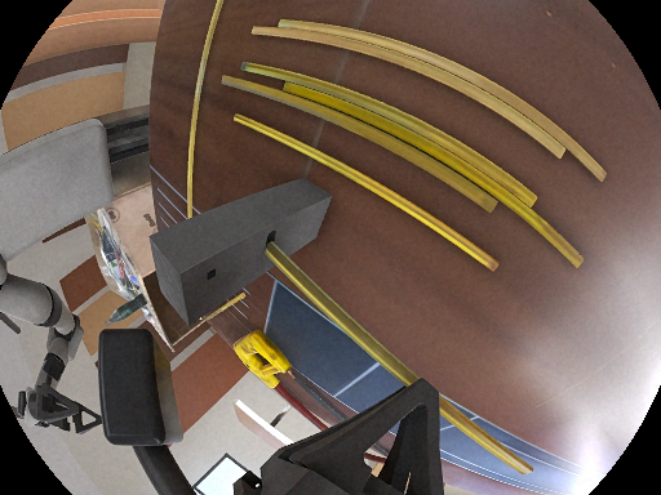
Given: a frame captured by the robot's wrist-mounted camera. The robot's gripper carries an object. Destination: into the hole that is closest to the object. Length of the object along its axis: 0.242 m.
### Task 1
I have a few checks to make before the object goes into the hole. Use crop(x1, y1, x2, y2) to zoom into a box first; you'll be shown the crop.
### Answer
crop(230, 160, 360, 290)
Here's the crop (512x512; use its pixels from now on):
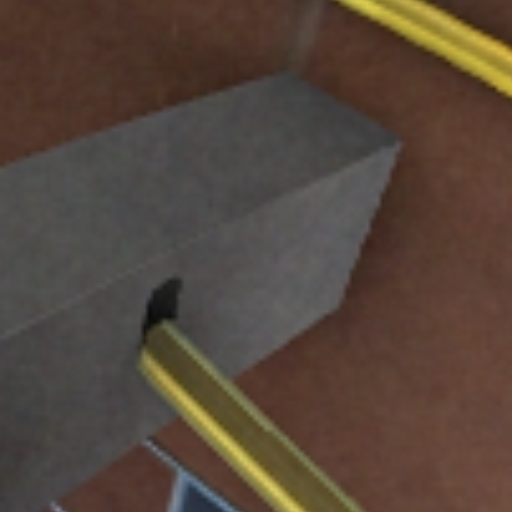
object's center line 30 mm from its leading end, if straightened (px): (307, 462)
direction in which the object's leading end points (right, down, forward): [-0.72, -0.64, 0.27]
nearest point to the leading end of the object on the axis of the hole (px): (166, 319)
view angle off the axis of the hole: 64°
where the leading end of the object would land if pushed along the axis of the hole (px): (147, 341)

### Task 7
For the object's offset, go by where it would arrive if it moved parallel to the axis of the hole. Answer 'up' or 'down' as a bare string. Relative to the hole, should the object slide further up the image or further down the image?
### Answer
up

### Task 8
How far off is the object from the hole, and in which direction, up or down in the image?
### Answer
4.4 mm down

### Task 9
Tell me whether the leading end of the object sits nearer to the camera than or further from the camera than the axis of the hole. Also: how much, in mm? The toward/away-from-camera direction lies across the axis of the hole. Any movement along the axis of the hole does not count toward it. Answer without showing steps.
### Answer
further, 2.0 mm
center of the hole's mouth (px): (160, 314)

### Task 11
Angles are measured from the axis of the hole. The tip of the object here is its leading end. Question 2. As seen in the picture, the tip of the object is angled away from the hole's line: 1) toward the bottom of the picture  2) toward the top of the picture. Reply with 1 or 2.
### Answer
2

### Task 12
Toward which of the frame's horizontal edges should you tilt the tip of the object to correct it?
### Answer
Toward the bottom edge
